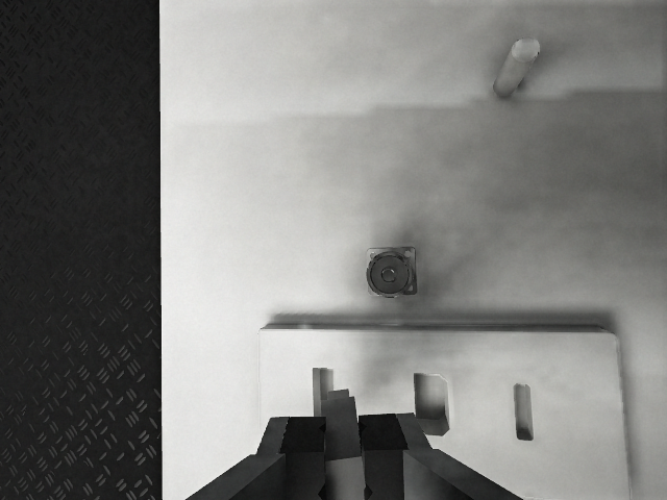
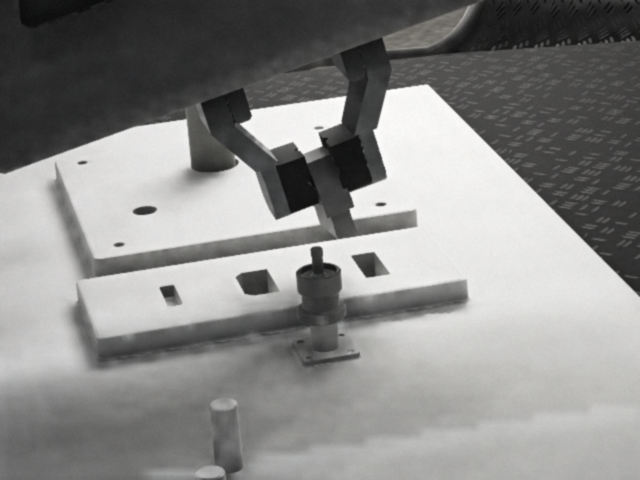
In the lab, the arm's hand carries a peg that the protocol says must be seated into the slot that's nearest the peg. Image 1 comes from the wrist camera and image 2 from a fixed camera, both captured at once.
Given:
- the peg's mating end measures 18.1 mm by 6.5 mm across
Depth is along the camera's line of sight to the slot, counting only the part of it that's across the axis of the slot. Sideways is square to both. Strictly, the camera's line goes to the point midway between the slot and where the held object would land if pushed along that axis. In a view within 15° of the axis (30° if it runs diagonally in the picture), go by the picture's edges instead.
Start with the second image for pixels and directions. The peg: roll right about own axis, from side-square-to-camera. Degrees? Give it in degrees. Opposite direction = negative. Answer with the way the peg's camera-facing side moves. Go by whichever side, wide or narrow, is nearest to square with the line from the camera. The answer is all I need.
13
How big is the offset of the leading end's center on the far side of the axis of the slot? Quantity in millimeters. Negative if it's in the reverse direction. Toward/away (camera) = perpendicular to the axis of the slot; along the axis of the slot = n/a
-2
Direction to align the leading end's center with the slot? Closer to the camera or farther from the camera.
Farther
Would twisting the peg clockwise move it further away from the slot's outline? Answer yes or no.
No
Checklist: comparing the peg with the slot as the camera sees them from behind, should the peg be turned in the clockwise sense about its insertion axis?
Yes
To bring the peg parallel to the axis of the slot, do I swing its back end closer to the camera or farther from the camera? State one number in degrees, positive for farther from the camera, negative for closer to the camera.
1
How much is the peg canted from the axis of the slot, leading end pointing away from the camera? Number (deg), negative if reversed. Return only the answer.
1
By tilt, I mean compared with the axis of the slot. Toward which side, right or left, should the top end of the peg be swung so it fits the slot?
right
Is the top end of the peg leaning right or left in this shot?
Left.
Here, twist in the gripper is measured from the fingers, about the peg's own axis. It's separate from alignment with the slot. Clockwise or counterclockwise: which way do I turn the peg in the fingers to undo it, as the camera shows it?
clockwise
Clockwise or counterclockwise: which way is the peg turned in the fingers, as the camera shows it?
counterclockwise
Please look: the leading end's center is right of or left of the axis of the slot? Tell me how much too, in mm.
Left, 9 mm
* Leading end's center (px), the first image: (342, 419)
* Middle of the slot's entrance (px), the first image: (323, 397)
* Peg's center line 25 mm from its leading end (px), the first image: (344, 478)
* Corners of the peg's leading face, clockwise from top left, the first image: (327, 391), (348, 388), (356, 448), (335, 450)
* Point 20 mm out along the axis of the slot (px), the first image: (306, 426)
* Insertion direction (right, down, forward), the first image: [0.22, 0.04, 0.97]
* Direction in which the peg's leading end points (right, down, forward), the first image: [0.00, 0.03, 1.00]
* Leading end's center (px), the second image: (337, 227)
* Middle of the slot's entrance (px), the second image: (370, 264)
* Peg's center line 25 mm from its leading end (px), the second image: (315, 156)
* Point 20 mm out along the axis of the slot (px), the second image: (365, 206)
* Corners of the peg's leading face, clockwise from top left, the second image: (319, 223), (338, 216), (356, 231), (337, 239)
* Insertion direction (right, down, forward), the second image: [0.08, 0.93, 0.36]
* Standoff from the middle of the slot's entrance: 14 mm
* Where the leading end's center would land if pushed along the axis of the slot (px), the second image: (341, 268)
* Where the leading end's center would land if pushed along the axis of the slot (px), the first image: (349, 399)
